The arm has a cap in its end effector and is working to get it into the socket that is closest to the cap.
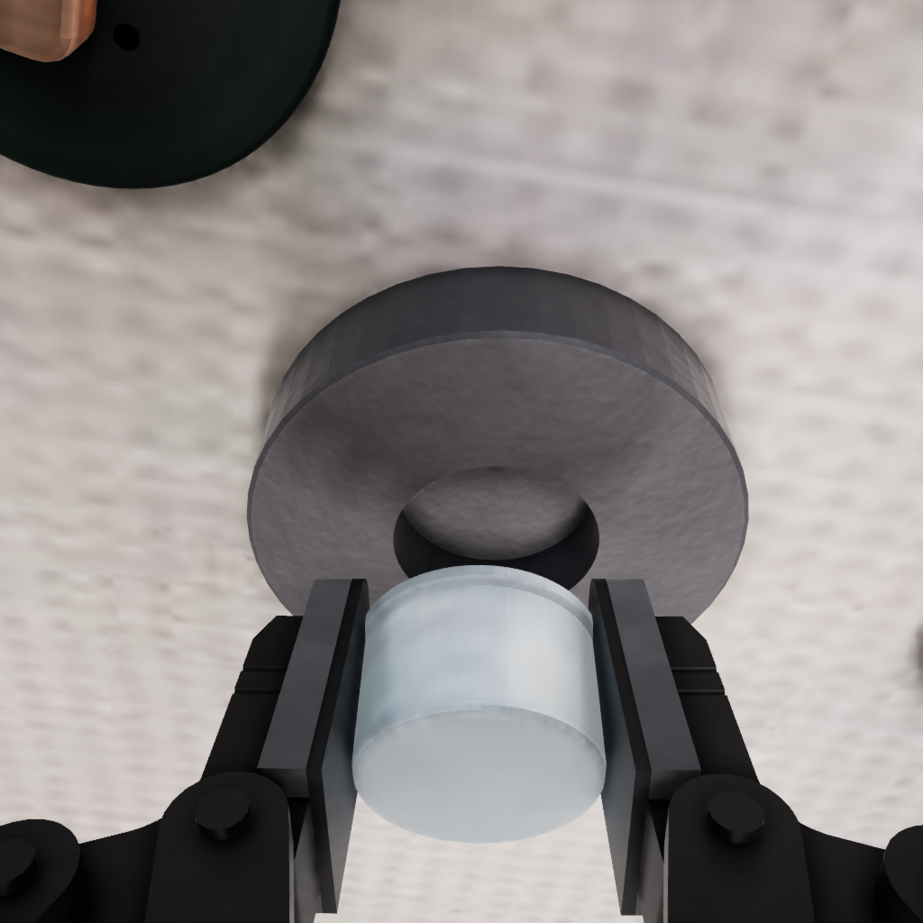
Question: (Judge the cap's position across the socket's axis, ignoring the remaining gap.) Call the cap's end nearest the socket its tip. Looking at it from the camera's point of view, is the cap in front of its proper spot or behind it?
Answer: front
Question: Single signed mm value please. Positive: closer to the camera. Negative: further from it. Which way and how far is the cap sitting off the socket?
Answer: 7
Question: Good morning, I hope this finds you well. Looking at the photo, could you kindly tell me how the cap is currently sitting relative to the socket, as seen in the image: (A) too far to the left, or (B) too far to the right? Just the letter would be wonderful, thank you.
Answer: A
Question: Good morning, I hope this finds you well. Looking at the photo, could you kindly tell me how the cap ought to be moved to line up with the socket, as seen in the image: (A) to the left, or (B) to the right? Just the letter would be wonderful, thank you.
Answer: B
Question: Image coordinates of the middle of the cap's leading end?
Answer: [478, 645]
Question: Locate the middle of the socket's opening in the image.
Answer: [495, 544]
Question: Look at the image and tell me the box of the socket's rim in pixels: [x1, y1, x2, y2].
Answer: [393, 466, 598, 611]
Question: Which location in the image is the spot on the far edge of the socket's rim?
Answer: [495, 611]
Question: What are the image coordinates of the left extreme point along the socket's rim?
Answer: [393, 544]
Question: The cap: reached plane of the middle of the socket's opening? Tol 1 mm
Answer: no
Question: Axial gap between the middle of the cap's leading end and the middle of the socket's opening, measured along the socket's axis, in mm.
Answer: 28 mm
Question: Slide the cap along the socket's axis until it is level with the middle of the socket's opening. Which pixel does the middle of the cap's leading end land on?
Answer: [479, 512]
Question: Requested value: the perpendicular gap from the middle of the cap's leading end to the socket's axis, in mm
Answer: 8
